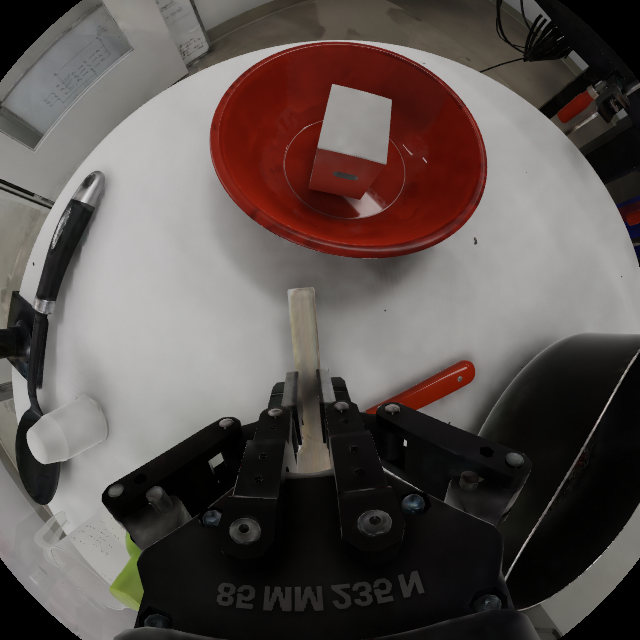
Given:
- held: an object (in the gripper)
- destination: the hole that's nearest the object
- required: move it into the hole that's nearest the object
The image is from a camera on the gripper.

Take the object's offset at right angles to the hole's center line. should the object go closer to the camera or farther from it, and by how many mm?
farther from the camera, 5 mm
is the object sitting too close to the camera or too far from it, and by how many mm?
too close to the camera, 5 mm
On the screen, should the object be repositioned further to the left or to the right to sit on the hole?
It should be repositioned further to the right.
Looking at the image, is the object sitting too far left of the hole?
Yes
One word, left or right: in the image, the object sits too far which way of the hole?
left
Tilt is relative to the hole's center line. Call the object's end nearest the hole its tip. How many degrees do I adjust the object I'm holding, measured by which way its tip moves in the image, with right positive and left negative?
14°
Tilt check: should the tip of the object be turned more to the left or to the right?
right
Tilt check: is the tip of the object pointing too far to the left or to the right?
left
